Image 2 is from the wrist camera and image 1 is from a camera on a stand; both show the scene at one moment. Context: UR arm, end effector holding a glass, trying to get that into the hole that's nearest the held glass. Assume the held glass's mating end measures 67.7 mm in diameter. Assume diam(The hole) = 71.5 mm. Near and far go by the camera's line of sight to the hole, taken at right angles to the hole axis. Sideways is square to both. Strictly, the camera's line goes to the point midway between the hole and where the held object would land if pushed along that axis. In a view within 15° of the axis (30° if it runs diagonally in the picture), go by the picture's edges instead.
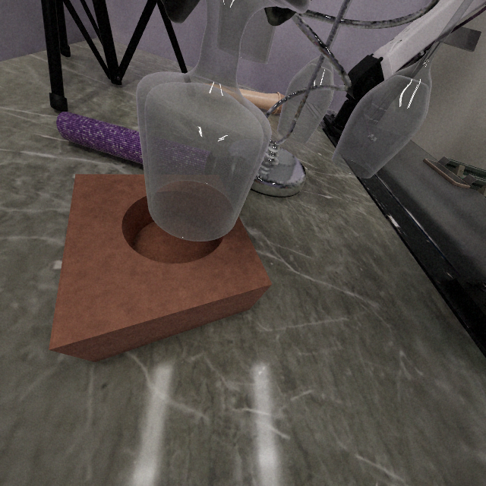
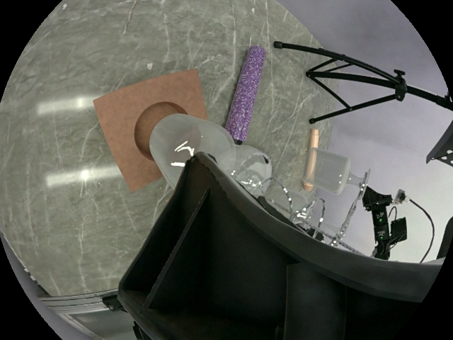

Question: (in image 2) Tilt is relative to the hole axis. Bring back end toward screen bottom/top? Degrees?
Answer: Toward screen top, 3°
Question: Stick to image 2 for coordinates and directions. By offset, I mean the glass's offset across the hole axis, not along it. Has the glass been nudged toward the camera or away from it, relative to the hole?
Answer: Away from it
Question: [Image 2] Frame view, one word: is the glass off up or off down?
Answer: down
